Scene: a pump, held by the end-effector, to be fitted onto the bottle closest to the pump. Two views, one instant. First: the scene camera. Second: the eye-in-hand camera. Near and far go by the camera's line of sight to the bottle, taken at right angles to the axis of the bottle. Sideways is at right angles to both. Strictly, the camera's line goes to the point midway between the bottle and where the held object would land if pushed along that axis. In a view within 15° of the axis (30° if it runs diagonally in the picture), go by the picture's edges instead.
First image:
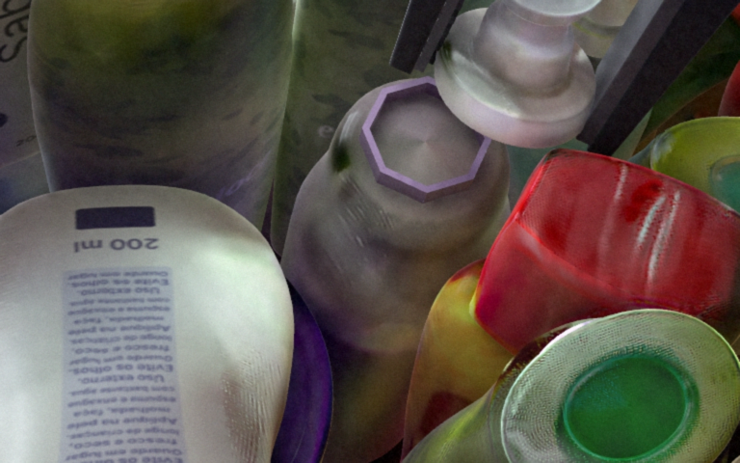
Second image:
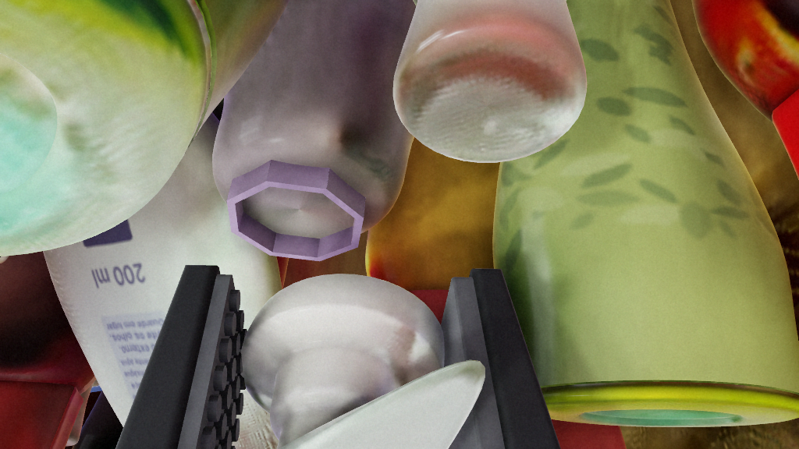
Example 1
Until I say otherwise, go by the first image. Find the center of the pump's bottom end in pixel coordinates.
(510, 92)

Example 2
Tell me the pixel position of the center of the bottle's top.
(427, 133)

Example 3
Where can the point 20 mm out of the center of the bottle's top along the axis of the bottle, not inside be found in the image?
(444, 85)

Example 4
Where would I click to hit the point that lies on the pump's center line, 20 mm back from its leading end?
(543, 12)

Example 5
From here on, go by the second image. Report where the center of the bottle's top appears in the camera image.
(295, 224)

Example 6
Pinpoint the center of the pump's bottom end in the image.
(349, 342)

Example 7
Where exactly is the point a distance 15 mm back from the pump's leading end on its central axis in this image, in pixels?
(340, 422)

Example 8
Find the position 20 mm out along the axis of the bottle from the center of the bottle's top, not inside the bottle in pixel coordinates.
(277, 322)

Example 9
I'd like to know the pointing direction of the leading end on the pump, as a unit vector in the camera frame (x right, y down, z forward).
[0.01, -0.58, 0.82]

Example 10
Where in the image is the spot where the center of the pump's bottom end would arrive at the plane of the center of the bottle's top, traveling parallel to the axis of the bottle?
(360, 224)

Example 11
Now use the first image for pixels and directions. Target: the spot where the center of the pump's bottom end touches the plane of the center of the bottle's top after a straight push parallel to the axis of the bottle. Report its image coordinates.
(486, 147)

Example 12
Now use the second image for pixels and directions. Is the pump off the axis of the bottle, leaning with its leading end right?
yes

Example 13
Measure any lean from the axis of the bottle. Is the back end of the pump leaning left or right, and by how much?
Left, 2°

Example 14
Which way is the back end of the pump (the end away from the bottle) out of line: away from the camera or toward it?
Toward it

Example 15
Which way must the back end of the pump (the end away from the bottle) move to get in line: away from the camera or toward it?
Away from the camera

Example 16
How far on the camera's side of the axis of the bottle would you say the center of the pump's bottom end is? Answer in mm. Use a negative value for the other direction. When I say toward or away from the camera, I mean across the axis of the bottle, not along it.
2.9

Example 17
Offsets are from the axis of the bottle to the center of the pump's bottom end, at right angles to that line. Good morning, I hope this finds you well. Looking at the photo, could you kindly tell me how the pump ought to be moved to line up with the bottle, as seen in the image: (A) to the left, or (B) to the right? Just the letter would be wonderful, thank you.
A

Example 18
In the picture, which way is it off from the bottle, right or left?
right
